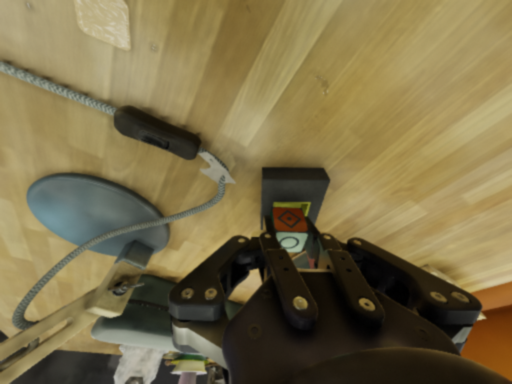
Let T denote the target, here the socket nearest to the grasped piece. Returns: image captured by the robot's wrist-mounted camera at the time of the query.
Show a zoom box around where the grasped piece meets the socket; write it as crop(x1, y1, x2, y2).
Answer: crop(220, 170, 320, 270)
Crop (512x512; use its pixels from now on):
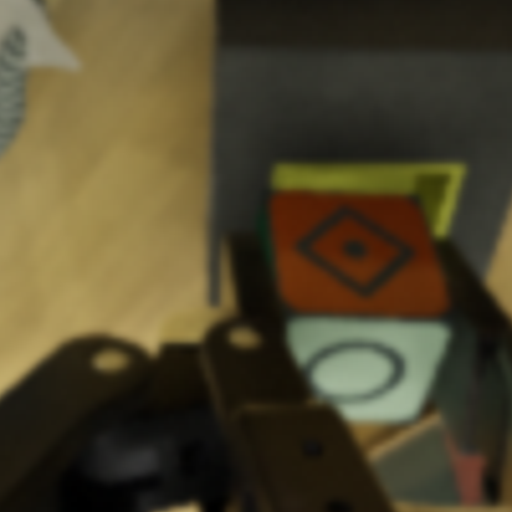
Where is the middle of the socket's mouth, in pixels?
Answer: [357, 229]
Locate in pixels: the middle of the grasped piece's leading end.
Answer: [327, 245]
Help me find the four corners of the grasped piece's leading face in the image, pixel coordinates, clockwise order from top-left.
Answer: [262, 186], [419, 193], [385, 296], [243, 291]
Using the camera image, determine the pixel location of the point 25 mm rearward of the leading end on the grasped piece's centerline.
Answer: [348, 352]
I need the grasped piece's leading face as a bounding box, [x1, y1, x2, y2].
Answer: [243, 186, 419, 296]
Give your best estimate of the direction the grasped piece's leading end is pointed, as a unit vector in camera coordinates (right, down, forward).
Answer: [-0.02, -0.62, 0.78]
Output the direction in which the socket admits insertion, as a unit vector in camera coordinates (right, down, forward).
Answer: [0.00, -0.64, 0.77]
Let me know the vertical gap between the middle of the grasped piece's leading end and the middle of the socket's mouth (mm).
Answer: 8.0 mm
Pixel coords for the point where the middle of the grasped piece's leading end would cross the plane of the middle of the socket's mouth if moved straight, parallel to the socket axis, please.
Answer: [322, 214]
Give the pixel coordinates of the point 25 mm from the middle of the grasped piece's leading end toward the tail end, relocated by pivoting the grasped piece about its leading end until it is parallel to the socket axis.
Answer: [345, 354]
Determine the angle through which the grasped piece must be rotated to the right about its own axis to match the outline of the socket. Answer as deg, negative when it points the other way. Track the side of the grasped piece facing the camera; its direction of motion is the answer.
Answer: -4
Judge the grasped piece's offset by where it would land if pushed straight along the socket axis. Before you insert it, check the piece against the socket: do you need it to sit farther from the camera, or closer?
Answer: Farther
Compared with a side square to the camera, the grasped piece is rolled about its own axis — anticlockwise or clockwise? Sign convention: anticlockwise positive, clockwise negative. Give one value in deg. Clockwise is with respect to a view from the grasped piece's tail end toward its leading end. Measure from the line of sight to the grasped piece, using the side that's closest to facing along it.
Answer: -18
